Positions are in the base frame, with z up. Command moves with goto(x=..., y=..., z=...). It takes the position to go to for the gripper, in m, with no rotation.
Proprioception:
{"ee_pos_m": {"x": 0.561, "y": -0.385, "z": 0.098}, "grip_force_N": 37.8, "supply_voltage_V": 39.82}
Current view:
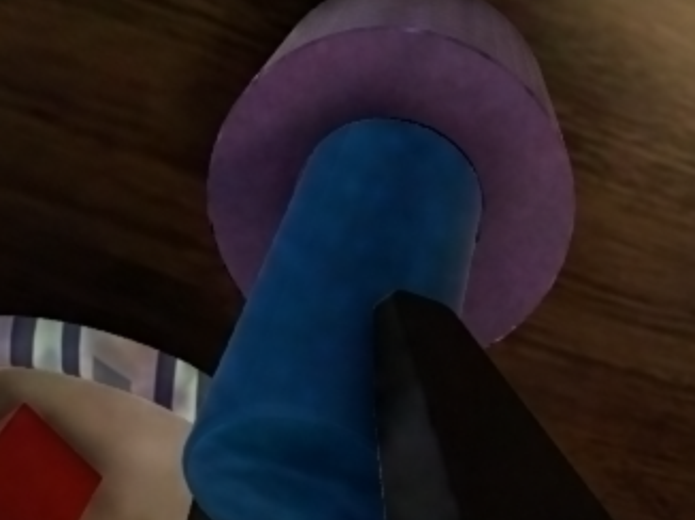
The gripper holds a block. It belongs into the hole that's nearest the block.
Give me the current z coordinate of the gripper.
0.098 m
